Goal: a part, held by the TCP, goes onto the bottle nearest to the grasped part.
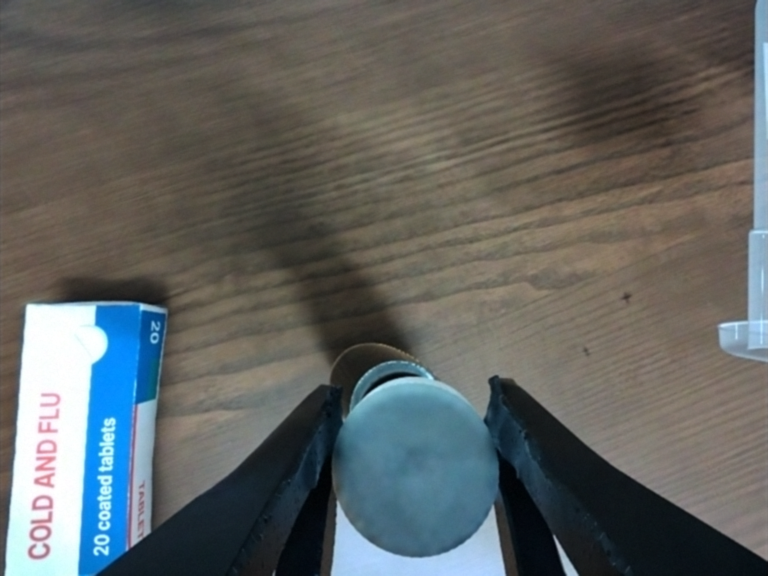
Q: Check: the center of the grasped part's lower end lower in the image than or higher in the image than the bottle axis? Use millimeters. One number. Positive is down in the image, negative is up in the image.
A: 2
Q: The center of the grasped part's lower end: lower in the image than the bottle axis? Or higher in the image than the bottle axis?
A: Lower
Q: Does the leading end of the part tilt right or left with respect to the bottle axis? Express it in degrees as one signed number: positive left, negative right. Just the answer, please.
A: -7
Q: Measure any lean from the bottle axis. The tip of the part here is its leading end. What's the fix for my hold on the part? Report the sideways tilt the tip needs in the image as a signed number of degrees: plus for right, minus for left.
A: -7°
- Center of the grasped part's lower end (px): (415, 450)
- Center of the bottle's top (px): (402, 417)
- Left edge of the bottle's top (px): (356, 417)
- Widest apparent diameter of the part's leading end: 152 px
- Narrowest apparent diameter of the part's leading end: 144 px
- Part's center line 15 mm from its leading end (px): (413, 469)
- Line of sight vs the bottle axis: 10°
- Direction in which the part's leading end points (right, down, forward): [0.08, 0.14, 0.99]
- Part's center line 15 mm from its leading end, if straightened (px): (425, 470)
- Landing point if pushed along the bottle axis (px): (402, 425)
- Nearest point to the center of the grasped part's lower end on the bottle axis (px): (415, 439)
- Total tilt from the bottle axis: 7°
